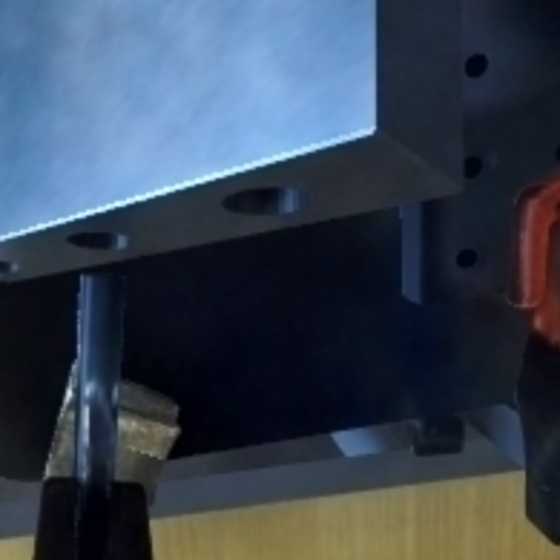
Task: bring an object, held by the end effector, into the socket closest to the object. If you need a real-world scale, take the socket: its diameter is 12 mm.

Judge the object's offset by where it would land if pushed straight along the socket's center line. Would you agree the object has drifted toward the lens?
No

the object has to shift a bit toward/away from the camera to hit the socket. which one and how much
toward, 8 mm

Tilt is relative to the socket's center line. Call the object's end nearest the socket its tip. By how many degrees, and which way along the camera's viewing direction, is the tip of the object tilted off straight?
14° toward the camera

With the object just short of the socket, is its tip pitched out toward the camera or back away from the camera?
Out toward the camera

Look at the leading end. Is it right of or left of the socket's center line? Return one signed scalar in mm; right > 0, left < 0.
+1

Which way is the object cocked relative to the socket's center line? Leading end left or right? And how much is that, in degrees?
0°
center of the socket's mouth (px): [100, 241]
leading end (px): [103, 274]
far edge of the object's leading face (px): [103, 273]
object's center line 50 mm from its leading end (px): [91, 526]
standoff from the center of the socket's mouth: 4 mm
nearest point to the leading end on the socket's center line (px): [99, 265]
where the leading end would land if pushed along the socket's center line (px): [104, 252]
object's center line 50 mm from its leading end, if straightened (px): [92, 547]
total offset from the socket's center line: 8 mm
